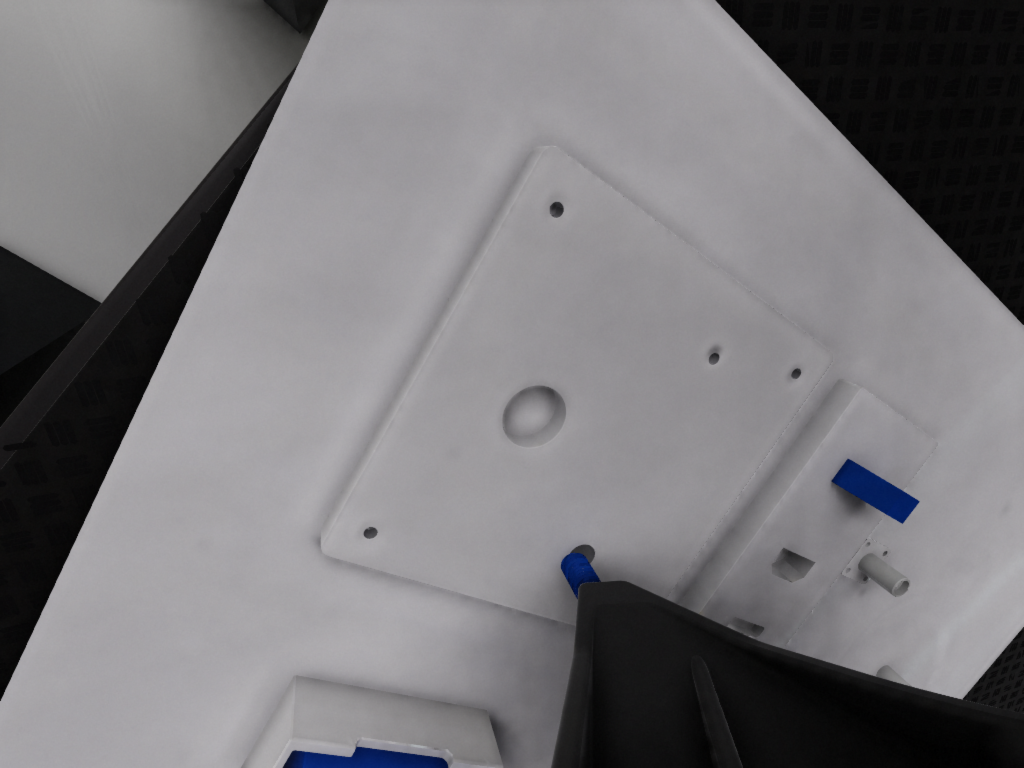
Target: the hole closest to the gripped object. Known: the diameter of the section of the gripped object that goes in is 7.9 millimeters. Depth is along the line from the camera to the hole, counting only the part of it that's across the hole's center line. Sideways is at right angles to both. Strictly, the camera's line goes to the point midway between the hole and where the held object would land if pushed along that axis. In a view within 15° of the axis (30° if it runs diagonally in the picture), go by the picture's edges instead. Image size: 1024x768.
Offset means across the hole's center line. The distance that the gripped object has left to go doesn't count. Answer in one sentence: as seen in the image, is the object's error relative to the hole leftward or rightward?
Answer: Its error is leftward.
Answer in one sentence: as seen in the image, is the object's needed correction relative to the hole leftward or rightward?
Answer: Its needed correction is rightward.
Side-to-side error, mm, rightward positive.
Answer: -2.9 mm
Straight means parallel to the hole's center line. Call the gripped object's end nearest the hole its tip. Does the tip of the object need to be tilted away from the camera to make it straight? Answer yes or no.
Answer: no
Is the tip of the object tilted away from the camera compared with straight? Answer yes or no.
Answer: yes
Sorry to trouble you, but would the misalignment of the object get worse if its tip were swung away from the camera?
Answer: Yes
